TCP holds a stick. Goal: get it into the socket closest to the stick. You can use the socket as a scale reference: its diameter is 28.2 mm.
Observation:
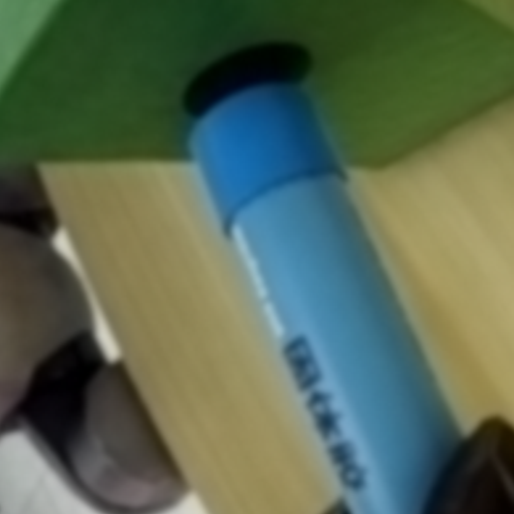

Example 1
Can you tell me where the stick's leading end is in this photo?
(250, 123)
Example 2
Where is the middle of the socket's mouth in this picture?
(248, 82)
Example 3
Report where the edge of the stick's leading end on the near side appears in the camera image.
(237, 91)
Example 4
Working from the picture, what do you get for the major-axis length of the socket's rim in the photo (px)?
139 px
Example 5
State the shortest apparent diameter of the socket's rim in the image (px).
62 px
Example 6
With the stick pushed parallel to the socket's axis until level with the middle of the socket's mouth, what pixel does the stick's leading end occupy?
(239, 93)
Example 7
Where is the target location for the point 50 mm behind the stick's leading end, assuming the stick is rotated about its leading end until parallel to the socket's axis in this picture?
(338, 353)
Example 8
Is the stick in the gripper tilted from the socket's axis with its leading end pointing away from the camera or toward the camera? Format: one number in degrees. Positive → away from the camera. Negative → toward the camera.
6
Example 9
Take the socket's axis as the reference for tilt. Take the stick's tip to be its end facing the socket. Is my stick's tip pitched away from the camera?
Yes.
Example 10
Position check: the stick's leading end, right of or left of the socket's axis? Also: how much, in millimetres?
left, 2.3 mm
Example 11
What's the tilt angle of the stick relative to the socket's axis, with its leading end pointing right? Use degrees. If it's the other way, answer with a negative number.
-2
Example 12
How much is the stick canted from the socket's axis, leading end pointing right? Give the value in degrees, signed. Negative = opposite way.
-2
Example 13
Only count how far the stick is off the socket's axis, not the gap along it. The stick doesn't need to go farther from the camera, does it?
No, it doesn't.
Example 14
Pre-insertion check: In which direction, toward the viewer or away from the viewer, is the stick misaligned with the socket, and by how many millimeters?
Away from the viewer, 3.1 mm
